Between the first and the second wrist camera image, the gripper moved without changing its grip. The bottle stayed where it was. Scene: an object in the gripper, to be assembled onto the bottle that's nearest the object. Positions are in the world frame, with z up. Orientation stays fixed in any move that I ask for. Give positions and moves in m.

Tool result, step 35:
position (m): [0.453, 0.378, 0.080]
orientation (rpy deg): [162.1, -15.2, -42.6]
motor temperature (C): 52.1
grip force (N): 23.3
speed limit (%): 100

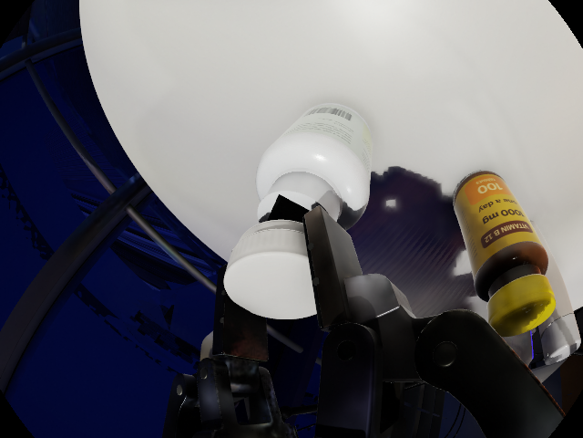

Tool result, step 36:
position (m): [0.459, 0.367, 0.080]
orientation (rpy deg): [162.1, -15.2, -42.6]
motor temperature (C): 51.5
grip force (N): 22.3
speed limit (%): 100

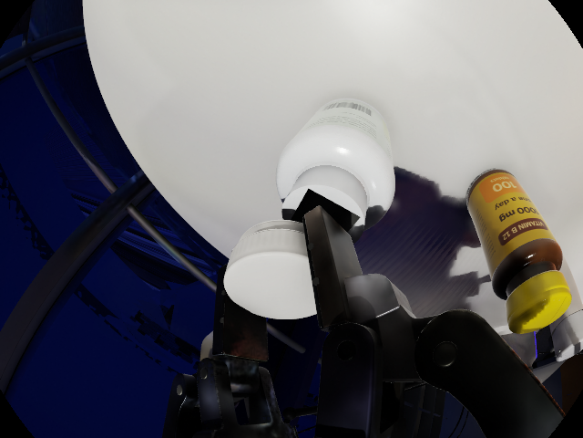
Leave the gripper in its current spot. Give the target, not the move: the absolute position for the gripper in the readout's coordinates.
[0.459, 0.367, 0.080]
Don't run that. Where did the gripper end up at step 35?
[0.453, 0.378, 0.080]
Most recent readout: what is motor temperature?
51.5 C
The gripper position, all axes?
[0.459, 0.367, 0.080]
